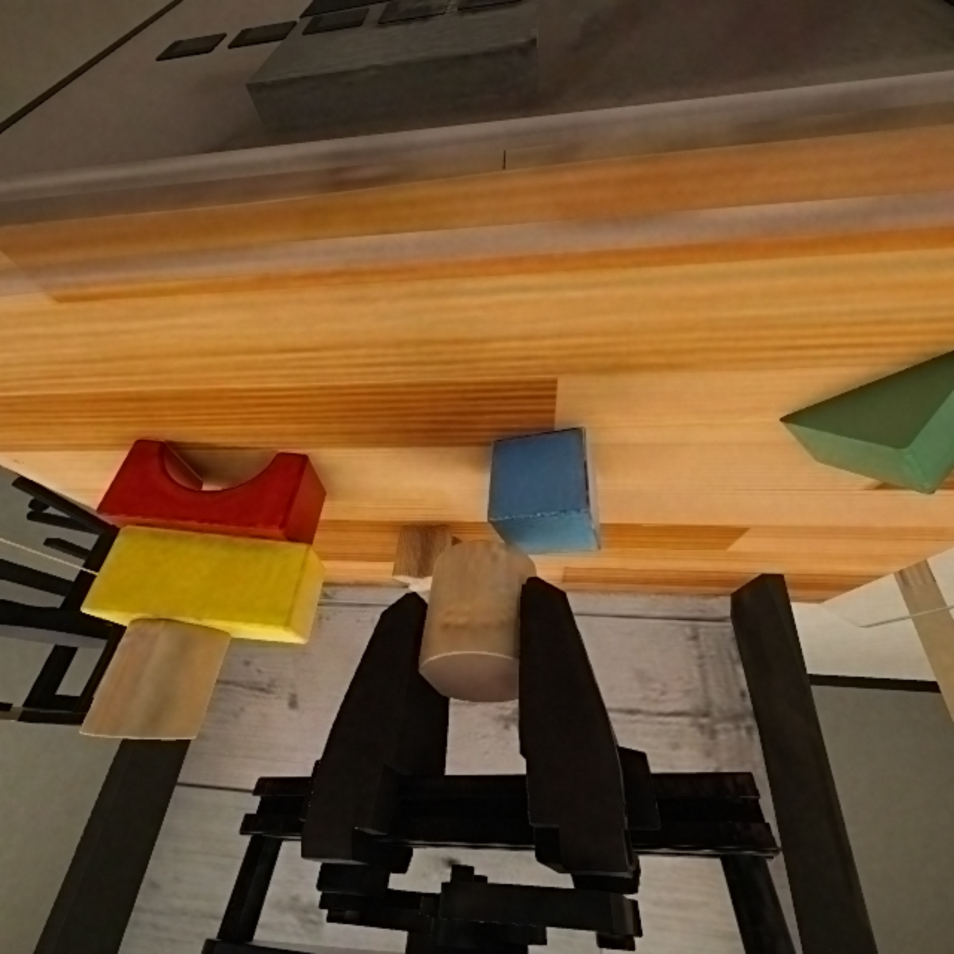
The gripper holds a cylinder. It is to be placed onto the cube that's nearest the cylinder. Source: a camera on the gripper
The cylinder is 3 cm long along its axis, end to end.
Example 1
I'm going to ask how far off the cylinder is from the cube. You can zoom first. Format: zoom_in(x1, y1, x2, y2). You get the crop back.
zoom_in(300, 460, 700, 860)
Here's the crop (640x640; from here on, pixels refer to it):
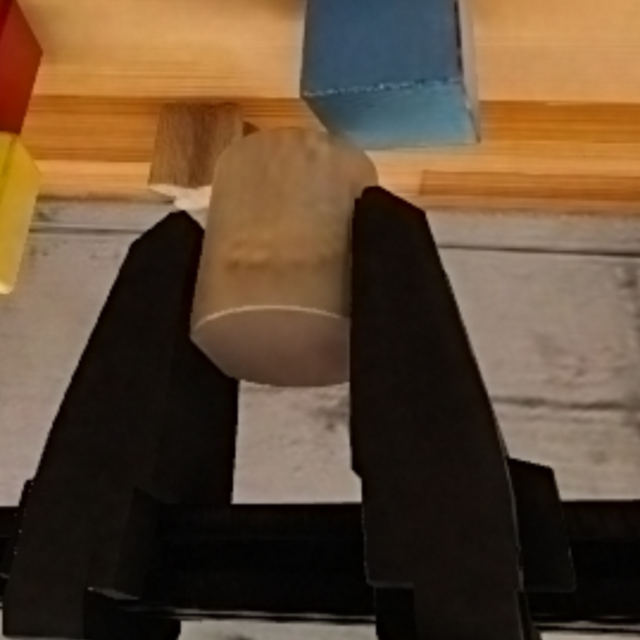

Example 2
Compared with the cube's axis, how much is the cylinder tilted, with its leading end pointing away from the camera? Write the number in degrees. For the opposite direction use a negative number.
17

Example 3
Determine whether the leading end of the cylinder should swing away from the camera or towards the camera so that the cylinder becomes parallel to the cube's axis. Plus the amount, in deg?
Towards, 17°

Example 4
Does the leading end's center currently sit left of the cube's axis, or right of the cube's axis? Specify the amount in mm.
Left, 18.0 mm

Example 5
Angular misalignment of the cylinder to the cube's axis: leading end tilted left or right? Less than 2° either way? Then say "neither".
neither
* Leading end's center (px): (296, 176)
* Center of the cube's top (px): (395, 122)
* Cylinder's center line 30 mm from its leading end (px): (286, 349)
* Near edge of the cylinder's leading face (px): (292, 125)
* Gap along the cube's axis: 12.2 mm
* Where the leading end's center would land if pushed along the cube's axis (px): (299, 113)
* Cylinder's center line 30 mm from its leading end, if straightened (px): (285, 363)
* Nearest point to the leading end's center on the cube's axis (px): (396, 186)
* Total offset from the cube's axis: 18.2 mm
